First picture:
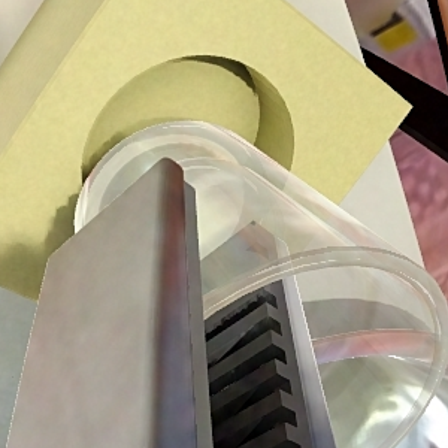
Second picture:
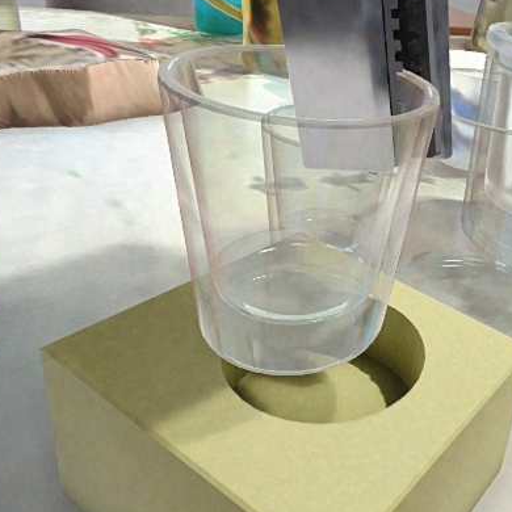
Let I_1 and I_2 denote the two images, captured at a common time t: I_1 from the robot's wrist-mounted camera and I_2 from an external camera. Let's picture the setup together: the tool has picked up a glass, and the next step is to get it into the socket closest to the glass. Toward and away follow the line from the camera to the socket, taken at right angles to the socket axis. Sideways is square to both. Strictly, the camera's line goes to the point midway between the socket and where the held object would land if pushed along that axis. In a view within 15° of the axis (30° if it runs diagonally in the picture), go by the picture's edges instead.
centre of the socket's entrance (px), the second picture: (327, 347)
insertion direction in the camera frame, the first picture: [-0.35, -0.39, 0.85]
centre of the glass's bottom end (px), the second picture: (295, 318)
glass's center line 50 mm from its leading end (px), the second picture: (307, 99)
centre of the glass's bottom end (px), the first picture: (172, 211)
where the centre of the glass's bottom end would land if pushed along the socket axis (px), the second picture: (294, 330)
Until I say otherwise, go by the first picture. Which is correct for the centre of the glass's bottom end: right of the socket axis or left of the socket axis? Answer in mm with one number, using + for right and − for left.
-8.0
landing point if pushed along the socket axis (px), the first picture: (167, 202)
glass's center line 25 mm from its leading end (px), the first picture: (217, 285)
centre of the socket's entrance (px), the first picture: (192, 163)
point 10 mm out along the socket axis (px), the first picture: (209, 186)
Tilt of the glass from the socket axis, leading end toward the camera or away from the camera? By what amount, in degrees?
0°
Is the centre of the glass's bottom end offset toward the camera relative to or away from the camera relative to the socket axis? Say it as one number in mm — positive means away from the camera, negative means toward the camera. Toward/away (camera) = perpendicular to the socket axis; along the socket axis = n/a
+4.3
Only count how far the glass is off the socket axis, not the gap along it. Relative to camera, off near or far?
Far
